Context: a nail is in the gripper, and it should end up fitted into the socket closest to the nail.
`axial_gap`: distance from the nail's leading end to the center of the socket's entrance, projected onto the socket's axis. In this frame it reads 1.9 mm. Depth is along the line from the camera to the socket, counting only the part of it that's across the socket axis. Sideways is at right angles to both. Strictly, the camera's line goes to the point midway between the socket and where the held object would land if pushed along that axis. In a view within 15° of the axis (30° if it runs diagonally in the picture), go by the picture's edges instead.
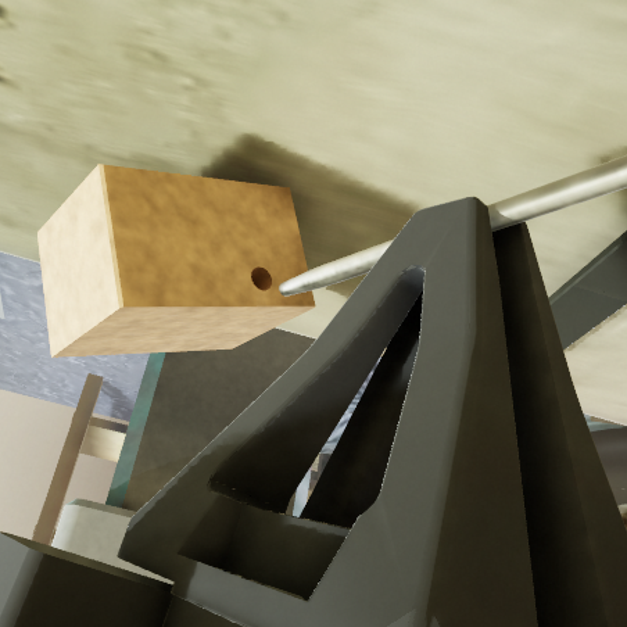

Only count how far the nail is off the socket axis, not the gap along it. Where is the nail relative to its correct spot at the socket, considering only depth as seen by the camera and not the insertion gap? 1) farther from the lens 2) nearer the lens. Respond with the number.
1

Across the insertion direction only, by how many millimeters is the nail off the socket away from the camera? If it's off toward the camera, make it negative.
+3 mm

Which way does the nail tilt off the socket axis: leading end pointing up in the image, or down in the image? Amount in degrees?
Up, 7 degrees

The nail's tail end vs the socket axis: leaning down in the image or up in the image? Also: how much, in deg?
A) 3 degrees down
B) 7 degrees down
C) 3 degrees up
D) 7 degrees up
B

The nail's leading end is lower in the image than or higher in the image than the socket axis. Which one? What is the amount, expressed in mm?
Lower, 5 mm

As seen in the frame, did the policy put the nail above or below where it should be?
Below

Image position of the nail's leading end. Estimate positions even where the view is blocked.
(284, 289)

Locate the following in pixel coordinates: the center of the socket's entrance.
(261, 278)

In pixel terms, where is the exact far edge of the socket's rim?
(269, 274)

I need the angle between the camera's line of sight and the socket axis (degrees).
42 degrees

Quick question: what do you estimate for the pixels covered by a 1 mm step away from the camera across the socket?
3.3

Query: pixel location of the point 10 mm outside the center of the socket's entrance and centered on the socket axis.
(287, 263)

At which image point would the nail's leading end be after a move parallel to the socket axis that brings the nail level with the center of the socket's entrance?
(279, 292)

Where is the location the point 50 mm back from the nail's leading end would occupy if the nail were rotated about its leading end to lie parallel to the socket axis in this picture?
(450, 197)
